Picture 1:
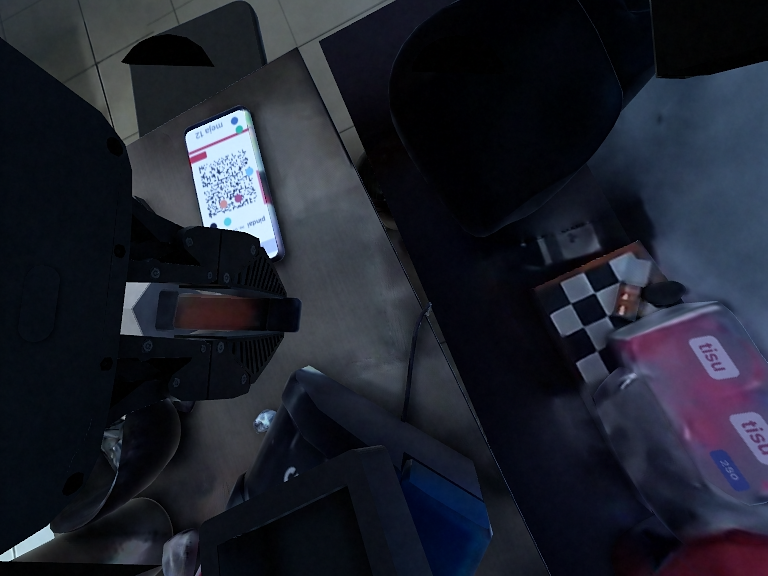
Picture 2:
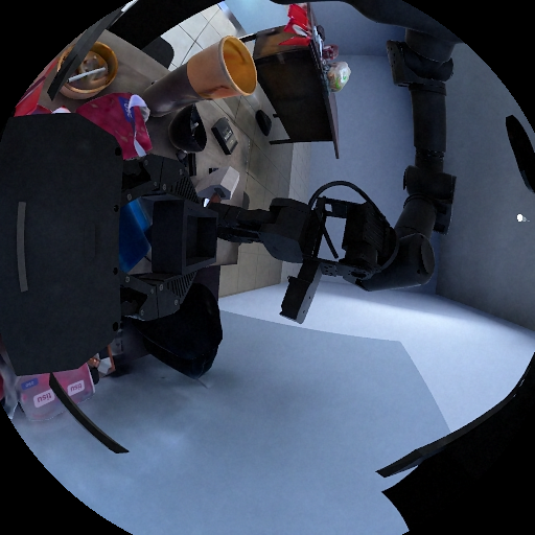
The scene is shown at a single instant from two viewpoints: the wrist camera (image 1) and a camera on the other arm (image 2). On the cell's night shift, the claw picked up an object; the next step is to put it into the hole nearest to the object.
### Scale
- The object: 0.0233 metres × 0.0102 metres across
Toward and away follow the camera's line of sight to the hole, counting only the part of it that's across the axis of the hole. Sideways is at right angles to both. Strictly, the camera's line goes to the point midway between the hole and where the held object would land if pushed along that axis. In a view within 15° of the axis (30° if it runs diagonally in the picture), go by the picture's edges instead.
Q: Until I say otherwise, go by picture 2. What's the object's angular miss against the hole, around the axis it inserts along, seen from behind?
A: 7 degrees clockwise
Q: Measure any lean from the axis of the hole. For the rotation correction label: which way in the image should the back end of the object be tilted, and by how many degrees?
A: Right, 4°
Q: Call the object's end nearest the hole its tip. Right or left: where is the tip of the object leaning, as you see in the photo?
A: right
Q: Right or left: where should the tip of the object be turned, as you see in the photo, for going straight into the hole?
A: left
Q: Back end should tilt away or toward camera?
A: toward
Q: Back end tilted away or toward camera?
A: away
